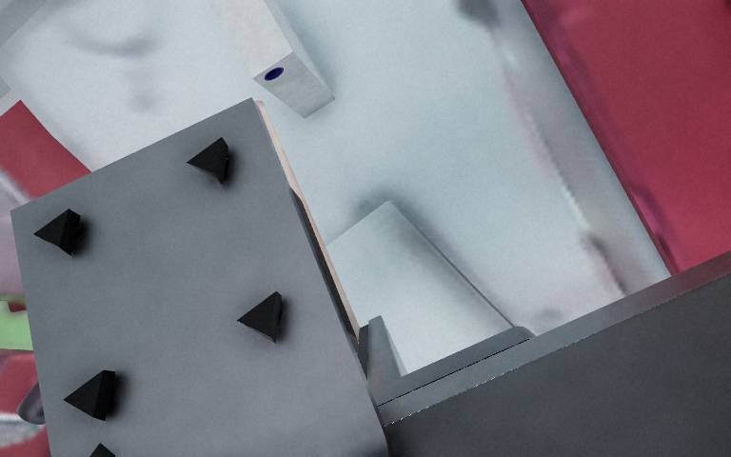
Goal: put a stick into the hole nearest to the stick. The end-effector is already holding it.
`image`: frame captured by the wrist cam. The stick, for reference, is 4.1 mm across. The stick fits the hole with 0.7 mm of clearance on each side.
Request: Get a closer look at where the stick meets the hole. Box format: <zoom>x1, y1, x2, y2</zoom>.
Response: <zoom>180, 40, 330, 190</zoom>
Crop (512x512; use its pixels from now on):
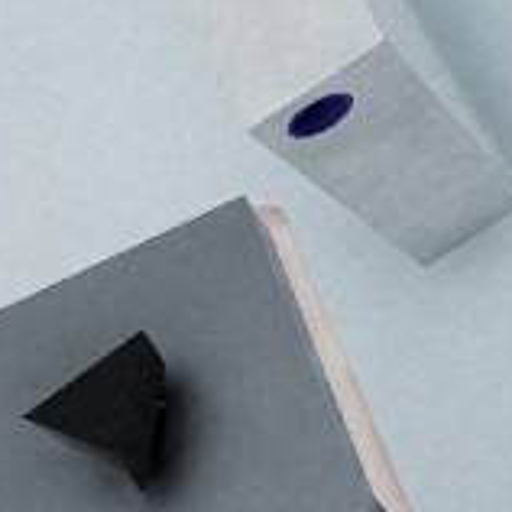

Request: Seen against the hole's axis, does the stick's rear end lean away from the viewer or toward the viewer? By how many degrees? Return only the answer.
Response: toward, 6°

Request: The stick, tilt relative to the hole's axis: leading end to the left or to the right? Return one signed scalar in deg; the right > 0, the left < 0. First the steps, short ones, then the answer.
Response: Leading end at [260, 216]
20 mm back along its center line: [342, 408]
If it were straight, that would be at [366, 405]
The difference has a component of 21.7 px to the left
At about 11.37 px/mm, that's 21.7 / 11.37 = 1.9 mm
Its rear end leans asin(1.9 / 20) = 5° that way, so its leading end points to the right
So: 5
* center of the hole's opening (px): [320, 115]
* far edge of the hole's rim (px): [326, 127]
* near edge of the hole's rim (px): [314, 103]
